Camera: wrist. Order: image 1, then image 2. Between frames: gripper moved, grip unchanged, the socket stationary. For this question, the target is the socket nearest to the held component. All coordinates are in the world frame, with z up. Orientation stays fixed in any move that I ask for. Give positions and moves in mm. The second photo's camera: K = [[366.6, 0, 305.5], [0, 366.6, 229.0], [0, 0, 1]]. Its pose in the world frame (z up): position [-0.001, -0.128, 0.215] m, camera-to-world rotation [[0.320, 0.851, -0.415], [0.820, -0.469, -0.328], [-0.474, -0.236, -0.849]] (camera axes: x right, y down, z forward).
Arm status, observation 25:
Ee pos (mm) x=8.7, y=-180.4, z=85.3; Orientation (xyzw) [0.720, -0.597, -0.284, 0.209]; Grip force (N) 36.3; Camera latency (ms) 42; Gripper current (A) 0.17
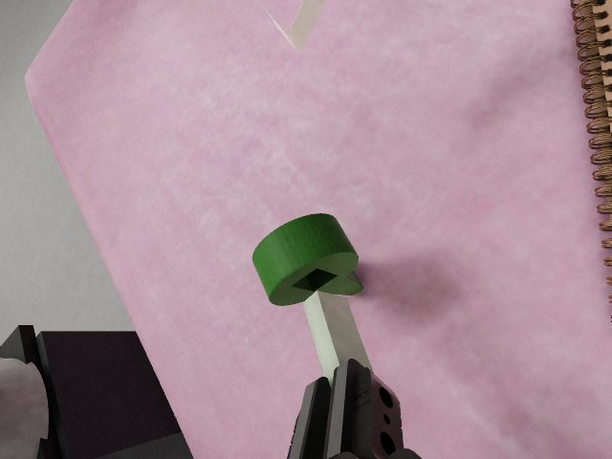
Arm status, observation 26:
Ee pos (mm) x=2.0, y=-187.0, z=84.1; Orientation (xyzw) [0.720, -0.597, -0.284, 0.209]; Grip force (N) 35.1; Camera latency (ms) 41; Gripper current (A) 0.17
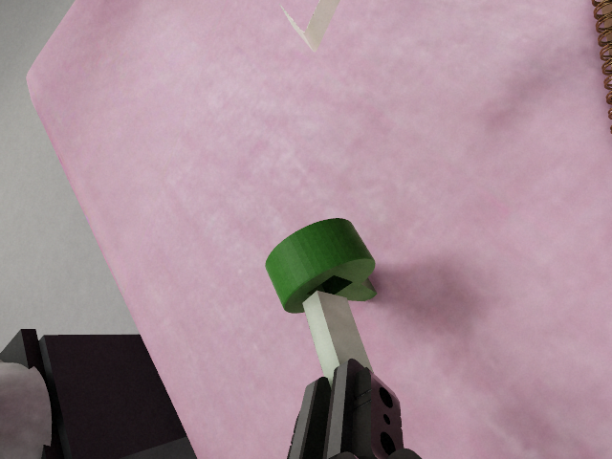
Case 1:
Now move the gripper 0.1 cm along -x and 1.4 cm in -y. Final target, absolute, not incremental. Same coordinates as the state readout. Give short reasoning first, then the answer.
Now at x=2.0, y=-187.0, z=84.1
Move by x=-1.0, y=-14.0, z=0.0
x: 2.0 - 1.0 = 1.0
y: -187.0 - 14.0 = -201.0
z: 84.1 + 0.0 = 84.1
Answer: x=1.0, y=-201.0, z=84.1
